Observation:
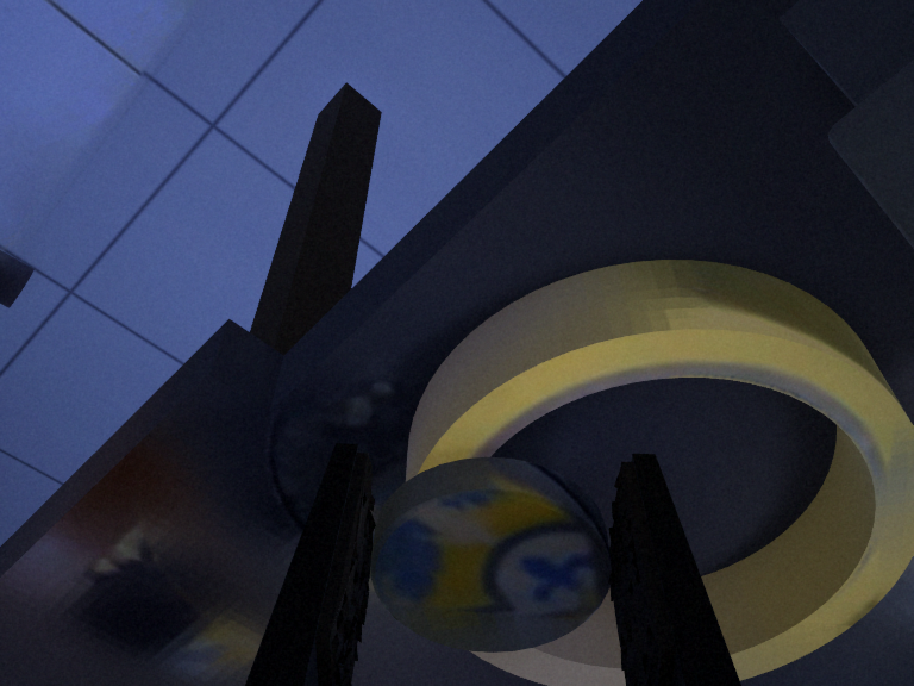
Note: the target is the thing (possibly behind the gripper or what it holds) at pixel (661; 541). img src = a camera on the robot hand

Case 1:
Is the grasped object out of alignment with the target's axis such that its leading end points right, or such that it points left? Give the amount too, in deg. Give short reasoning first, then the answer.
Leading end at [490, 535]
10 mm back along its center line: [490, 576]
If it were straight, that would be at [492, 576]
The difference has a component of 1.7 px left
At about 5.46 px/mm, that's 1.7 / 5.46 = 0.3 mm
Its back end leans asin(0.3 / 10) = 2° that way, so its leading end points right
So: right, 2°
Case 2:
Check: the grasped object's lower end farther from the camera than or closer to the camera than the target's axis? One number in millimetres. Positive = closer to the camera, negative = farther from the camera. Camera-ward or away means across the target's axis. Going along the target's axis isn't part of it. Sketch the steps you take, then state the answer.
Leading end at [490, 535], target at [661, 541]
Gap along the axis ≈ 2.1 mm
Pushed straight in, it lands at [490, 527]
Its miss has a component of 34.2 px closer to the camera
Scale that way ≈ 3.57 px/mm
Offset = 34.2 / 3.57 = 9.6 mm
So: 9.6
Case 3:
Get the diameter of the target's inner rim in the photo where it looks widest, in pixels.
426 px
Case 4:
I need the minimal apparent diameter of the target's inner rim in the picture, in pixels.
286 px
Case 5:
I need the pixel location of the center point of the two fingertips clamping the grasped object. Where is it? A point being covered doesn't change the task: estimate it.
[492, 510]
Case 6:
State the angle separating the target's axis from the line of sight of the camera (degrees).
49°
